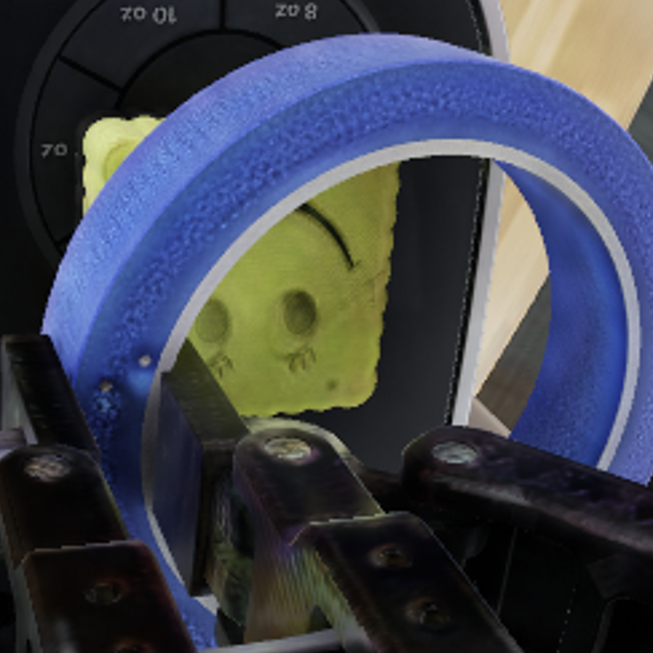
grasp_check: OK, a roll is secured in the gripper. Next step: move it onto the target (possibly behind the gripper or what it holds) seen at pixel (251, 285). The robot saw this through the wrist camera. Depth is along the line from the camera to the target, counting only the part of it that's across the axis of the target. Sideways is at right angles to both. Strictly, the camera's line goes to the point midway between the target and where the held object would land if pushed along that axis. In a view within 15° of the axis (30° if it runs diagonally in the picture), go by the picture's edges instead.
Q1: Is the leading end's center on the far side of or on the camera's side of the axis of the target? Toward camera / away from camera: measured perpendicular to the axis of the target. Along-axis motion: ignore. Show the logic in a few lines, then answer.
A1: Leading end at [349, 354], target at [251, 285]
Gap along the axis ≈ 8.8 mm
Pushed straight on, it lands at [329, 332]
Its miss has a component of 86.9 px away from the camera
Scale that way ≈ 5.07 px/mm
Offset = 86.9 / 5.07 = 17.1 mm
Answer: Far side
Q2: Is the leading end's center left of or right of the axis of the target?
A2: Right
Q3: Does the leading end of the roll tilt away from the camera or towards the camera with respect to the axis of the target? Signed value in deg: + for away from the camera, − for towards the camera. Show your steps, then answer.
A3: If it were straight, the roll would be seen about 36° from end-on
It's seen about 33° from end-on
Its rear end leans 36 - 33 = 3° towards the camera, so its leading end points away from the camera
Answer: +3
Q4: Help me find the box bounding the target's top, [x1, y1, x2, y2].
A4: [91, 126, 407, 436]
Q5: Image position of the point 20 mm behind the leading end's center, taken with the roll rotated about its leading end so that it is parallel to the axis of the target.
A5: [401, 411]
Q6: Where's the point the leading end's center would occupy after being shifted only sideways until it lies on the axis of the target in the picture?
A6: [269, 307]
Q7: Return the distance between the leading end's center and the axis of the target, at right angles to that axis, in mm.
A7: 17.7 mm
